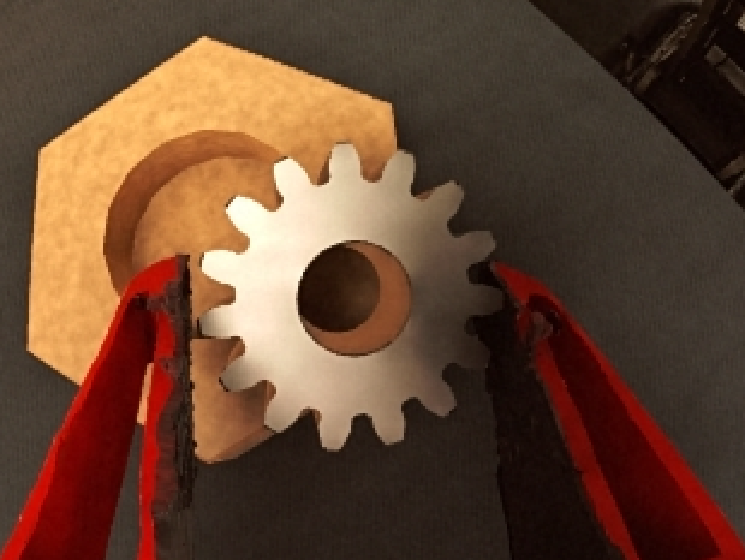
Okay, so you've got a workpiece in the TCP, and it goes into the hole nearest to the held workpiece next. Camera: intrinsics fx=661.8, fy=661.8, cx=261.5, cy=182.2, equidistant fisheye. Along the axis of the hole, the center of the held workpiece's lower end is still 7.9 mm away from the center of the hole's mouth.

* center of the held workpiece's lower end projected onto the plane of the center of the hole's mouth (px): [341, 296]
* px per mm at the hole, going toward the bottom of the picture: 4.9
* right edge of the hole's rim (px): [313, 223]
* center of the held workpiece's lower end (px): [336, 289]
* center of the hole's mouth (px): [203, 230]

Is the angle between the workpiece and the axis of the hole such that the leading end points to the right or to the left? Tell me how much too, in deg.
left, 10°
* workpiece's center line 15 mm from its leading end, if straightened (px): [327, 270]

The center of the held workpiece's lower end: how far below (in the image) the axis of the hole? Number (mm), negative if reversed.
14.2

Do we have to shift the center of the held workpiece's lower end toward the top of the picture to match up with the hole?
yes

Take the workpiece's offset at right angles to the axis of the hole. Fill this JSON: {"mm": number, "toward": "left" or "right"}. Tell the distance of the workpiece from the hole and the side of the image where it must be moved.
{"mm": 26.4, "toward": "left"}

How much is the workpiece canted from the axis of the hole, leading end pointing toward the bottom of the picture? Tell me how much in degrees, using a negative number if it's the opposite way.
-14
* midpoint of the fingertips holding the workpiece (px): [342, 280]
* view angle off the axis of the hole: 23°
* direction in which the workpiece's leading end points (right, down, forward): [0.02, 0.11, 0.99]
